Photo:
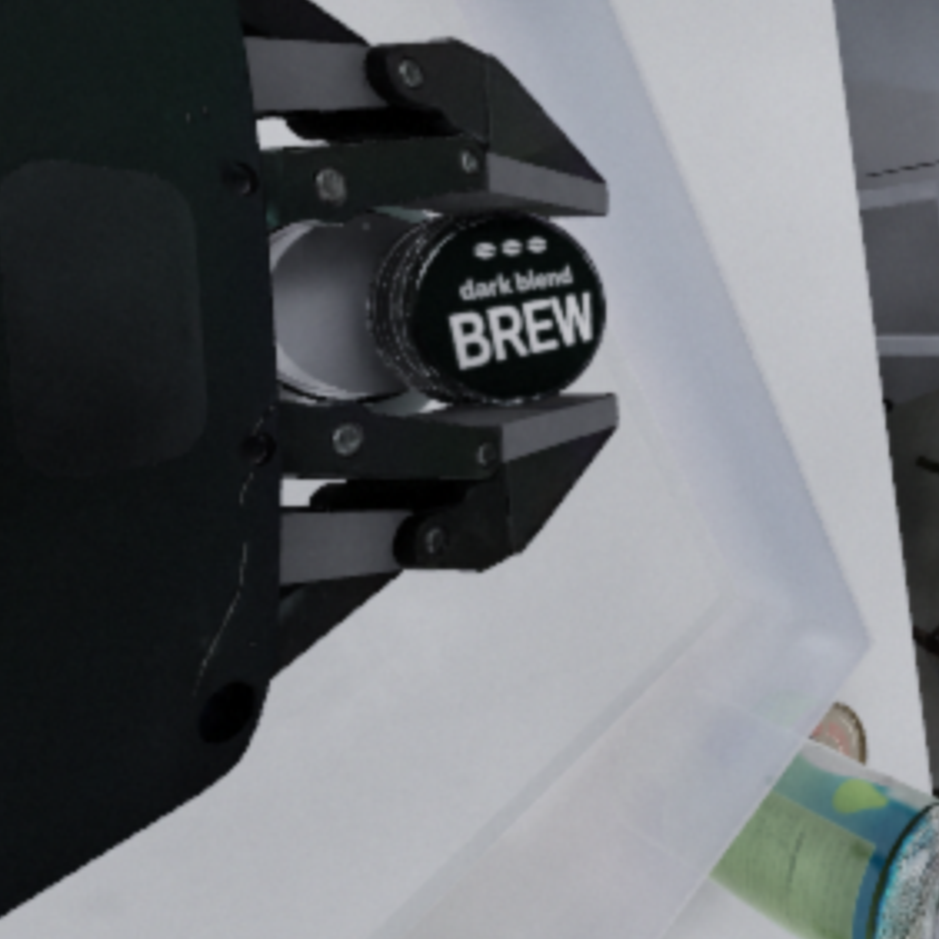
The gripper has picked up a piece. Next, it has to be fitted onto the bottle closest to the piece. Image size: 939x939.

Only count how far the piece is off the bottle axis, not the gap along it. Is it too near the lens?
No

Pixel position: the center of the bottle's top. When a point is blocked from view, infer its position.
x=381, y=304

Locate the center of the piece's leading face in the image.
x=474, y=309

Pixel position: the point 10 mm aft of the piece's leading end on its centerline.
x=498, y=308

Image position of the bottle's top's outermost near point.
x=265, y=312

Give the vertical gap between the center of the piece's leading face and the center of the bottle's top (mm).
3.0

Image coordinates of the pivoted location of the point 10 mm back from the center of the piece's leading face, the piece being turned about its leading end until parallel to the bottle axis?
x=497, y=308

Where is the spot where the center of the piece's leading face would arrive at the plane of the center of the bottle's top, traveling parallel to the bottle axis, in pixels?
x=468, y=310

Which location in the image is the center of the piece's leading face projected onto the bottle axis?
x=387, y=303

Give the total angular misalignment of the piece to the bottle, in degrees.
1.5
